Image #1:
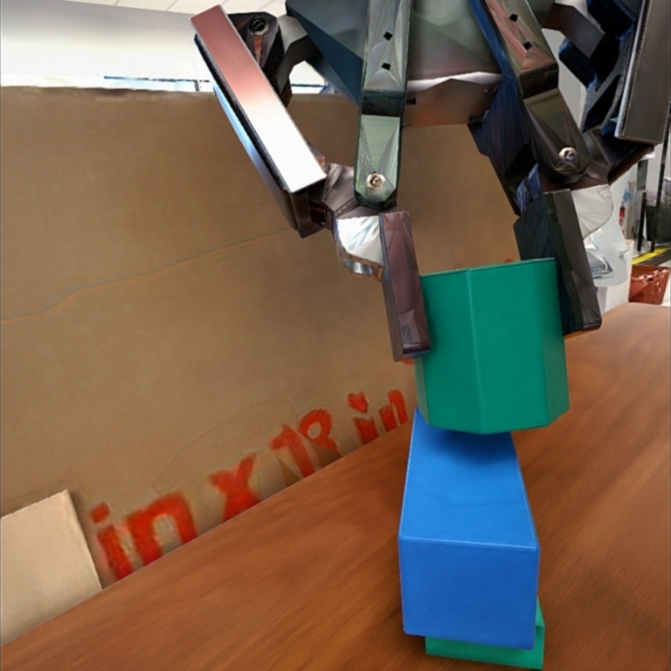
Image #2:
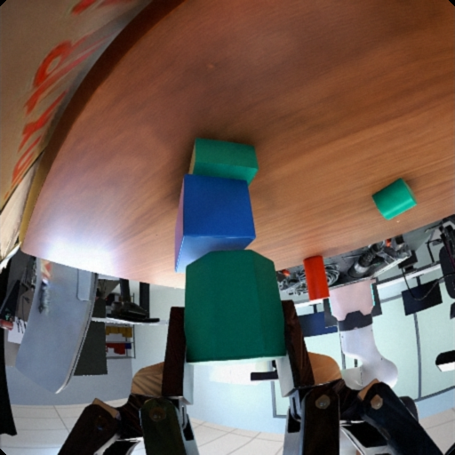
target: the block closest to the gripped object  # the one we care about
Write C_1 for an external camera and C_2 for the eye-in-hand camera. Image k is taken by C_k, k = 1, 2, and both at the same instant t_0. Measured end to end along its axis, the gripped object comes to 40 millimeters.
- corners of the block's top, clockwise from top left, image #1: [414, 405], [506, 406], [542, 550], [396, 537]

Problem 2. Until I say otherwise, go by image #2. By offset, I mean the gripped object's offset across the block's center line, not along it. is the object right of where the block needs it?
yes

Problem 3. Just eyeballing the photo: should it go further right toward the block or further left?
It should go further left.
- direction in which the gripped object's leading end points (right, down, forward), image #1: [0.13, 0.99, 0.09]
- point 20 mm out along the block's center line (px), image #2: [208, 299]
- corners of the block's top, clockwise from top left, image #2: [182, 235], [257, 238], [220, 273], [174, 273]

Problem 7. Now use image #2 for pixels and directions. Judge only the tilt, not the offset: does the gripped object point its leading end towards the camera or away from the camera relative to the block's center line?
away

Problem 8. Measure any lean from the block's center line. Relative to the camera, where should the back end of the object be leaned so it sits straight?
Away from the camera

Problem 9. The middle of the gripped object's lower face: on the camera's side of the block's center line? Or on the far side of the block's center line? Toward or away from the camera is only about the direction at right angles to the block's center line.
camera's side

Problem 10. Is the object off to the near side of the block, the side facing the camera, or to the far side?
near
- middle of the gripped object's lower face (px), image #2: [229, 271]
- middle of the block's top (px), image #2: [206, 259]
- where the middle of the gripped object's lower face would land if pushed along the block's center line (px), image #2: [228, 253]
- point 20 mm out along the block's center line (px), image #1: [461, 392]
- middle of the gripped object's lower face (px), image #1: [490, 411]
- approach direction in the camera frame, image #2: [-0.08, -0.91, 0.42]
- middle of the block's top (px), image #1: [462, 459]
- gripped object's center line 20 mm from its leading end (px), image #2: [233, 314]
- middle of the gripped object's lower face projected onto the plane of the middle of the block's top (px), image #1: [490, 438]
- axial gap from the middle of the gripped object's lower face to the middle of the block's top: 8.7 mm
